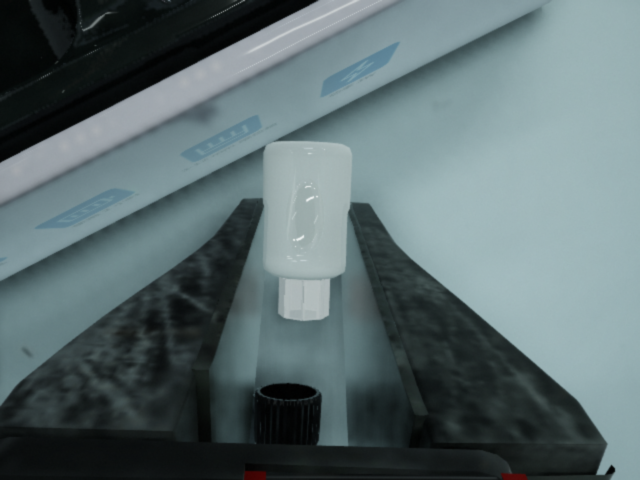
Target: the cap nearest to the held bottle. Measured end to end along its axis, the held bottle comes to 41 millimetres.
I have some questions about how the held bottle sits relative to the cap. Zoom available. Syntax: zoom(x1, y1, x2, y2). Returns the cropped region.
zoom(160, 100, 500, 440)
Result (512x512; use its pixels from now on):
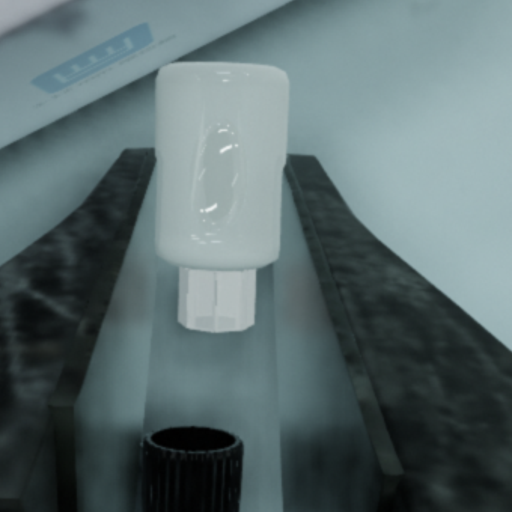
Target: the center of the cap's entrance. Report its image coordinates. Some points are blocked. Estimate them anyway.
(193, 438)
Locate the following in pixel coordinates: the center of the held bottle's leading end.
(216, 322)
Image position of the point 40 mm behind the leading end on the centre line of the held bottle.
(223, 71)
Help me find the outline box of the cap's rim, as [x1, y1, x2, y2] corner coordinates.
[150, 427, 236, 451]
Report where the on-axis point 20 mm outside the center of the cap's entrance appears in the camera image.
(198, 314)
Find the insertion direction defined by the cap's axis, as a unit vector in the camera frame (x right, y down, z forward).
[-0.04, 1.00, 0.00]
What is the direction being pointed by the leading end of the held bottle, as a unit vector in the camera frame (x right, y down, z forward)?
[-0.03, 0.99, 0.11]
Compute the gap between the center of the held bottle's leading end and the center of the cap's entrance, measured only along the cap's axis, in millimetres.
18.8 mm
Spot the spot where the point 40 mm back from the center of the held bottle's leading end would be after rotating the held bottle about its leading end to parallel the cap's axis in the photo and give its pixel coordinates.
(226, 74)
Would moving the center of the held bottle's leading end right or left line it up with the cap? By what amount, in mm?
left, 2.9 mm
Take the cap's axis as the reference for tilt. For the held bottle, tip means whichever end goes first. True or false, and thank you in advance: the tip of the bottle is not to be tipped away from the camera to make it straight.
True
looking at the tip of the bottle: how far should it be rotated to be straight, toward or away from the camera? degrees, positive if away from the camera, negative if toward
-6°
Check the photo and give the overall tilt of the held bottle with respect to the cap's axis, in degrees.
6°
